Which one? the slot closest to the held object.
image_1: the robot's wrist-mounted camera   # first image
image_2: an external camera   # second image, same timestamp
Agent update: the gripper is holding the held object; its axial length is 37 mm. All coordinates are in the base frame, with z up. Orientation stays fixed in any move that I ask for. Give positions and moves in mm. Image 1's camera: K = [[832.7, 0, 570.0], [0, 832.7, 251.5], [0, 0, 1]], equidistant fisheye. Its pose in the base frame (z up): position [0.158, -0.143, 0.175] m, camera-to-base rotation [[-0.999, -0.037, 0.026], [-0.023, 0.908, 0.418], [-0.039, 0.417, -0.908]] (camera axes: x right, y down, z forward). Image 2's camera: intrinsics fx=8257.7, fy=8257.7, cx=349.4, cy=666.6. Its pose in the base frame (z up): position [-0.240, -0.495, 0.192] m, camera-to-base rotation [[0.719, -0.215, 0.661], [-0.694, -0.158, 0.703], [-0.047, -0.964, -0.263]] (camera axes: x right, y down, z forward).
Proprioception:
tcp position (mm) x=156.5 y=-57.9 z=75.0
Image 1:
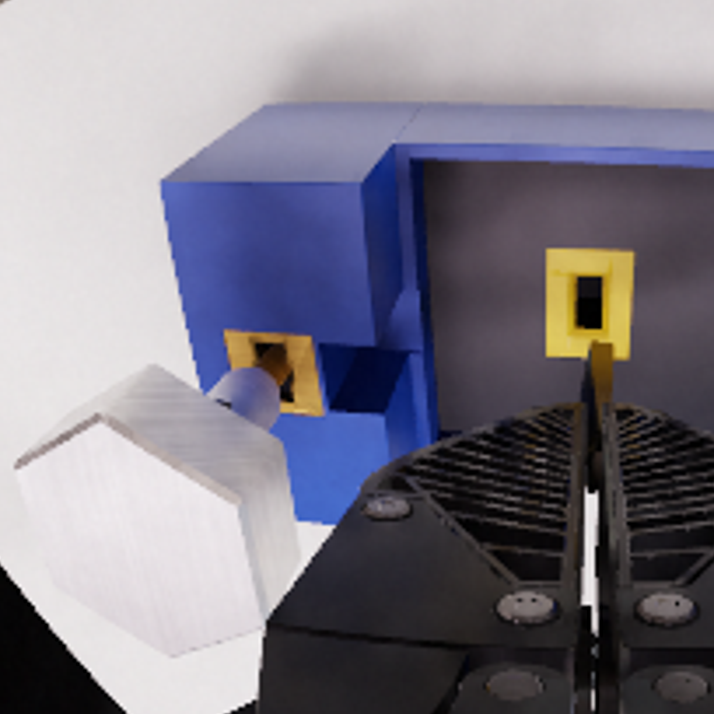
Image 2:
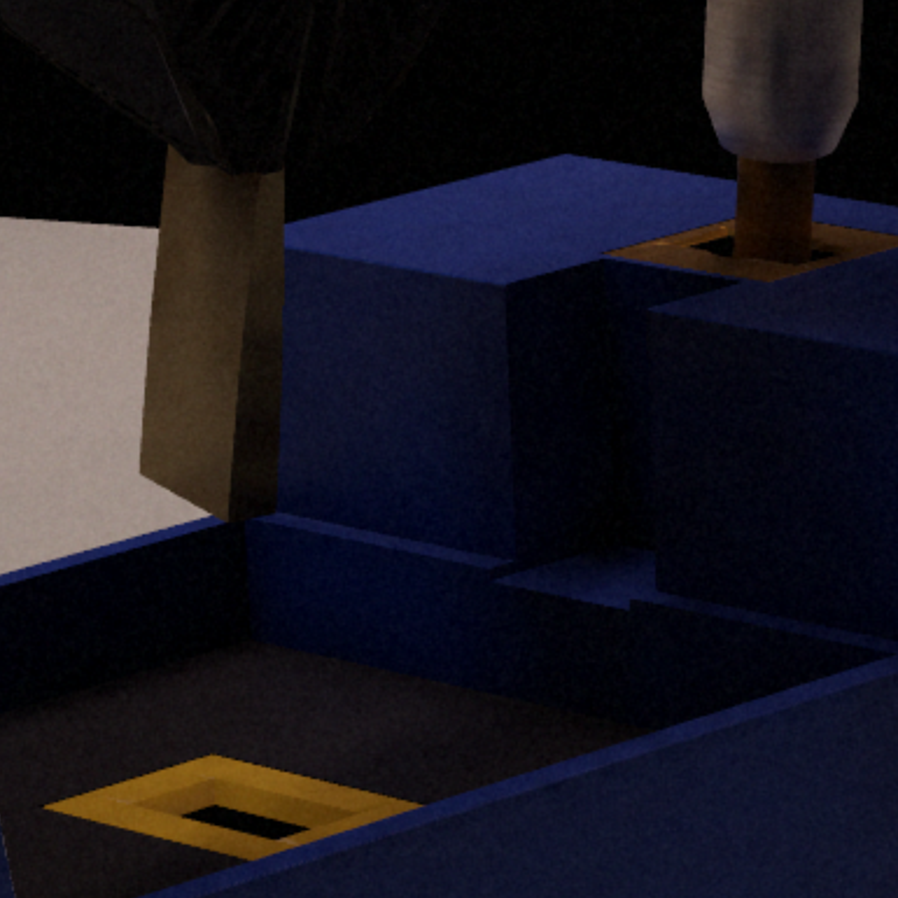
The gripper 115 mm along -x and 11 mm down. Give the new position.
x=41.5 y=-57.9 z=64.0
